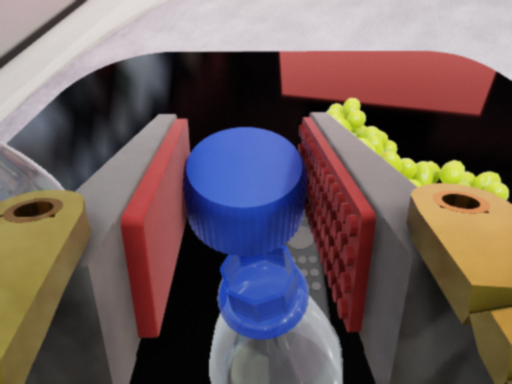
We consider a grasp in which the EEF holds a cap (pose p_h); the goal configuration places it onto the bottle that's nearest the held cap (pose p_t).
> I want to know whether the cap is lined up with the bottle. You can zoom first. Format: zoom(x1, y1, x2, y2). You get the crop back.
zoom(80, 90, 330, 340)
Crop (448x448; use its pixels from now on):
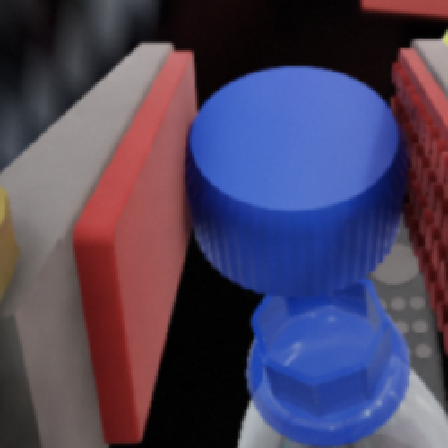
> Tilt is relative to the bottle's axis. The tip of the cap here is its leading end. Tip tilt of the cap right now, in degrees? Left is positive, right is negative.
+6°
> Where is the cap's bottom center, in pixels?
(297, 211)
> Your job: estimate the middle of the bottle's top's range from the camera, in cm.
13.2 cm
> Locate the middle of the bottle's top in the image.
(319, 320)
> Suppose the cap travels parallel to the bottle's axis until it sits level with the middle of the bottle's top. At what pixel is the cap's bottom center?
(318, 321)
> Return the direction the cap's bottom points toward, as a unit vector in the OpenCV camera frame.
[0.00, 0.68, 0.74]
